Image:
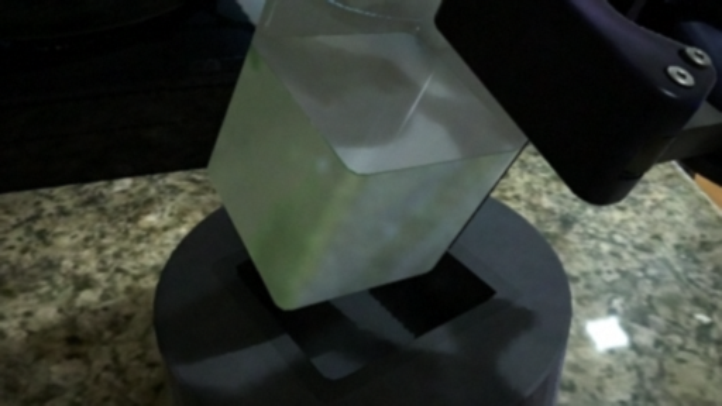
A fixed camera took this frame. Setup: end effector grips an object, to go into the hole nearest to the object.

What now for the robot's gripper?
Tilt the object's top 21° left and 12° farther from the camera, pivoting on its bottom. Roll it 2° counterclockwise, as seen from its top. Move the object 16.1 mm right and 12.3 mm closer to the camera. Then slide it straight in.
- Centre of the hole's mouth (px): (362, 280)
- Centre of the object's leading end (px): (319, 221)
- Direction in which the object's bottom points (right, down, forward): [-0.36, 0.64, 0.68]
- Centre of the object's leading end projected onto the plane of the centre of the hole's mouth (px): (322, 262)
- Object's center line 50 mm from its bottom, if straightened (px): (313, 113)
